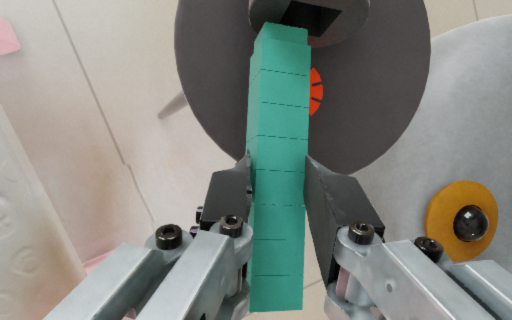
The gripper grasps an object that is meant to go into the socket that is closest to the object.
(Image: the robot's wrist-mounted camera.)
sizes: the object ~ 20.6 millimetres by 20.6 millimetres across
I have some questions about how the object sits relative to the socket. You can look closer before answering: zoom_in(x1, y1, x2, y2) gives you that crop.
zoom_in(150, 0, 450, 300)
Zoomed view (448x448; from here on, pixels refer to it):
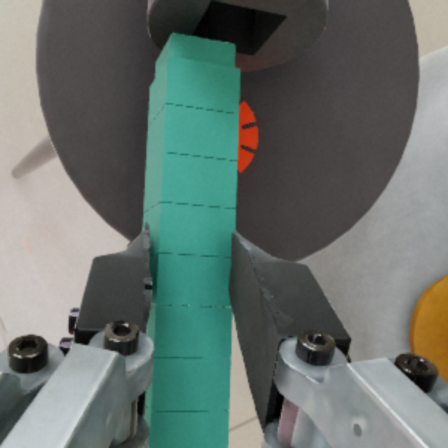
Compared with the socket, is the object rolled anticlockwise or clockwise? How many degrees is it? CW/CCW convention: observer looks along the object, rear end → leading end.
Clockwise, 2°
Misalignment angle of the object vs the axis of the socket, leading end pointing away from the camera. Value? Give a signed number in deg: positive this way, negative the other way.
-2
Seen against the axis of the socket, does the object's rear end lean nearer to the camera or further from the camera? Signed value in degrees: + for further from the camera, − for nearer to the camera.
2
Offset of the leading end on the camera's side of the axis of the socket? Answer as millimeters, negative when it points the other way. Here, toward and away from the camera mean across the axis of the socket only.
-3.6
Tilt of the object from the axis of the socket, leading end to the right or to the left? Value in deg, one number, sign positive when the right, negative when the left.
0
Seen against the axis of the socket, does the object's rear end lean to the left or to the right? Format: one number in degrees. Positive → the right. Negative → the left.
0
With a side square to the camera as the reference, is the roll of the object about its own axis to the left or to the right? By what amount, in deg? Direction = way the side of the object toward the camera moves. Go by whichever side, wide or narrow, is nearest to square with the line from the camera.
Right, 18°
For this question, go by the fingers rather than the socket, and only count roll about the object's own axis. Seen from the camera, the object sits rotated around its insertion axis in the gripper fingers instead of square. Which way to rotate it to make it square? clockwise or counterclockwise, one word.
counterclockwise
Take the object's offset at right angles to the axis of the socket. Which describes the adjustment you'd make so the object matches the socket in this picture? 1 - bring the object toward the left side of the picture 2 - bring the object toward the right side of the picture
2
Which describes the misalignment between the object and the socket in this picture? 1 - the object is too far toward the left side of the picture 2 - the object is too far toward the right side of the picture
1
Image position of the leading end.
(193, 53)
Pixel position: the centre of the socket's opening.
(234, 30)
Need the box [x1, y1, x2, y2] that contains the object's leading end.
[155, 31, 236, 72]
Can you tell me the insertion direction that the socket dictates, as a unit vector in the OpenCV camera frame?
[0.06, -0.99, 0.12]
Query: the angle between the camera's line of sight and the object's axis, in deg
63°
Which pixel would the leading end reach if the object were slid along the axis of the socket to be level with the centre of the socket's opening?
(194, 37)
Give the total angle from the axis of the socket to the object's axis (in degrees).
2°
